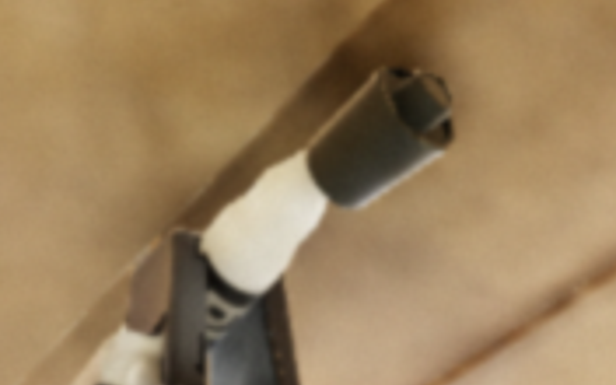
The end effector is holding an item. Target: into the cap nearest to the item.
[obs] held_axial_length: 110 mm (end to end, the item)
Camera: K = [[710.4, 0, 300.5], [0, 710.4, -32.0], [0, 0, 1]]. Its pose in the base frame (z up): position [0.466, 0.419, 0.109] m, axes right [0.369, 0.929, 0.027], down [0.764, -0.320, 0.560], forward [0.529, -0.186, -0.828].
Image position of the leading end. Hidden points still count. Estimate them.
(321, 163)
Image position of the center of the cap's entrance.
(336, 173)
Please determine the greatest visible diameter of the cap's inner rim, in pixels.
78 px
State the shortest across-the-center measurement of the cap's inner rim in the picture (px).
43 px
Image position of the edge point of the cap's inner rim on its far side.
(352, 159)
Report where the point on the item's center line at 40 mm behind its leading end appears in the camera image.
(209, 289)
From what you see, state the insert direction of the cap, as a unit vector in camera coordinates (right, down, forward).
[0.61, -0.66, -0.43]
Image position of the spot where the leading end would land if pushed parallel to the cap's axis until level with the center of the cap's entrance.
(329, 156)
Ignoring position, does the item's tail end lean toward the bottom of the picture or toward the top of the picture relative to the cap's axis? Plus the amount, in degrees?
down, 7°
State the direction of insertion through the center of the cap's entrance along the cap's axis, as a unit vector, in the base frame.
[-0.51, 0.86, 0.00]
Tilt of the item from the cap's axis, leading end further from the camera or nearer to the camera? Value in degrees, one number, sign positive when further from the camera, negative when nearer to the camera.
7
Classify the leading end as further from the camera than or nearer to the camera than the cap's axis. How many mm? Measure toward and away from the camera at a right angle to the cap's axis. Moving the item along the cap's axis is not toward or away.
further, 2 mm
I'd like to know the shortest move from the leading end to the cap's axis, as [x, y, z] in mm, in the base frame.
[1.2, 0.7, 3.5]
